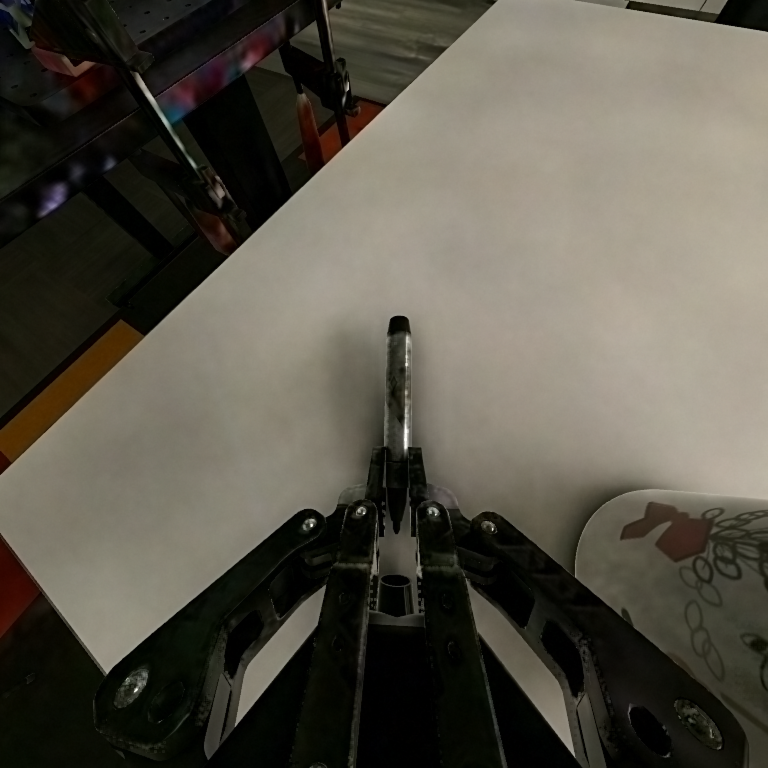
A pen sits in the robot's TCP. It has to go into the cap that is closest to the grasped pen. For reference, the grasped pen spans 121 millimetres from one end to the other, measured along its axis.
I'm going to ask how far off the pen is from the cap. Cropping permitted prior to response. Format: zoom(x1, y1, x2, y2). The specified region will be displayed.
zoom(320, 460, 470, 610)
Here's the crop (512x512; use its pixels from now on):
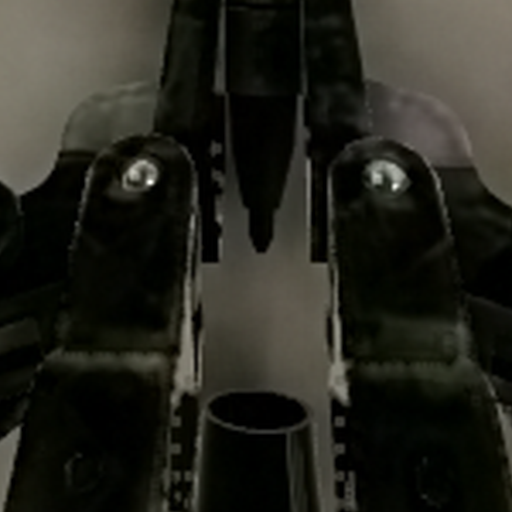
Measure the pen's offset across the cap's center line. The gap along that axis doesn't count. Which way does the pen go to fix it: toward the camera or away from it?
Toward the camera, 4.5 mm.
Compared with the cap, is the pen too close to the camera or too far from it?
Too far
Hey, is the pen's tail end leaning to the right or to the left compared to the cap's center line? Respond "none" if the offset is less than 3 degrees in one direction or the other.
none
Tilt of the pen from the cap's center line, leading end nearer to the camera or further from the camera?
further
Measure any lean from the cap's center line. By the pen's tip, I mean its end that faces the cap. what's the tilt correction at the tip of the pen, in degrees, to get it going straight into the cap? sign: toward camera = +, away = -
+8°
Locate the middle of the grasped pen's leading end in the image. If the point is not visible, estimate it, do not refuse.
[261, 253]
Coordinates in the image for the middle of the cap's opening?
[257, 409]
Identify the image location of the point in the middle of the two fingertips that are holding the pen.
[263, 3]
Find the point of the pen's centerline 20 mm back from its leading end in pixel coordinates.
[263, 112]
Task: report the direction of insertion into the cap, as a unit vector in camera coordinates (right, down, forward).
[-0.04, 0.94, -0.34]
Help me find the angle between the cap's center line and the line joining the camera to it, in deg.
72 degrees
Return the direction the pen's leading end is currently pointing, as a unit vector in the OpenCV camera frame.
[-0.03, 0.98, -0.22]
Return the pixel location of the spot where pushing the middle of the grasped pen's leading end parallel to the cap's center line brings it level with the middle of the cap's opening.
[258, 397]
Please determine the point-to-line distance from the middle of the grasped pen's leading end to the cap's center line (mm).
4.5 mm
